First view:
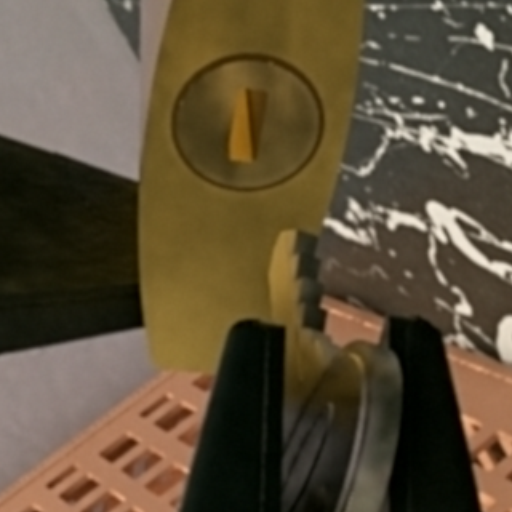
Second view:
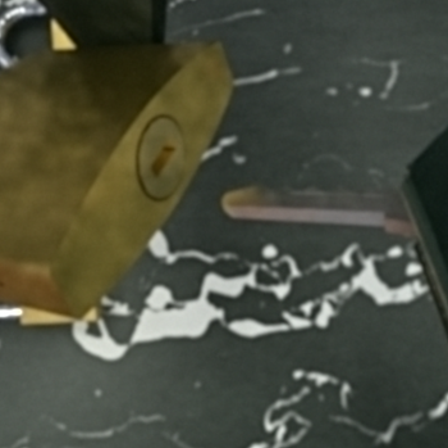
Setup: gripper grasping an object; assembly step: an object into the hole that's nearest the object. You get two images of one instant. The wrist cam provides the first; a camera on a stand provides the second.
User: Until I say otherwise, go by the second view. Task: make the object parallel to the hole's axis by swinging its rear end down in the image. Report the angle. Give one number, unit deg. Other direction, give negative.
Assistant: 3

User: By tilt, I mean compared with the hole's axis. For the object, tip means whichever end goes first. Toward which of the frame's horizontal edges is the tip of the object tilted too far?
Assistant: Toward the bottom edge

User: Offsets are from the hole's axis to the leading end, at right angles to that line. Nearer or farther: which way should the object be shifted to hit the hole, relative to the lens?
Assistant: Farther

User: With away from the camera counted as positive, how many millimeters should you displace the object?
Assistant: 0.7 mm

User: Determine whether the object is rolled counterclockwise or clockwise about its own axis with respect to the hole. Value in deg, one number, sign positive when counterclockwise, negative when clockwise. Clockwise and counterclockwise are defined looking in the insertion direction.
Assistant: -11

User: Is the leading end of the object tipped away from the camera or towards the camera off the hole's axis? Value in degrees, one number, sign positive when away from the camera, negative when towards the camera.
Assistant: -1
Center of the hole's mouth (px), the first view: (247, 125)
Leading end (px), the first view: (288, 244)
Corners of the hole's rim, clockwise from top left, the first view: (238, 86), (269, 90), (257, 162), (226, 159)
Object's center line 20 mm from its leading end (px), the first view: (304, 386)
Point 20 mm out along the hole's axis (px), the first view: (261, 256)
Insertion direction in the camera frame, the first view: [-0.01, -0.50, 0.86]
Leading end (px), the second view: (224, 202)
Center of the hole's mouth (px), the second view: (163, 157)
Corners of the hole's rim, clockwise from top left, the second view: (170, 136), (175, 149), (155, 179), (149, 166)
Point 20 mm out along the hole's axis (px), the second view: (299, 165)
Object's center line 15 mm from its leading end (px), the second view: (339, 207)
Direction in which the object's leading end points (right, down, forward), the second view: [-0.88, 0.06, 0.47]
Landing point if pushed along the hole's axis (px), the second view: (157, 196)
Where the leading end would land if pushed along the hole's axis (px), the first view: (279, 177)
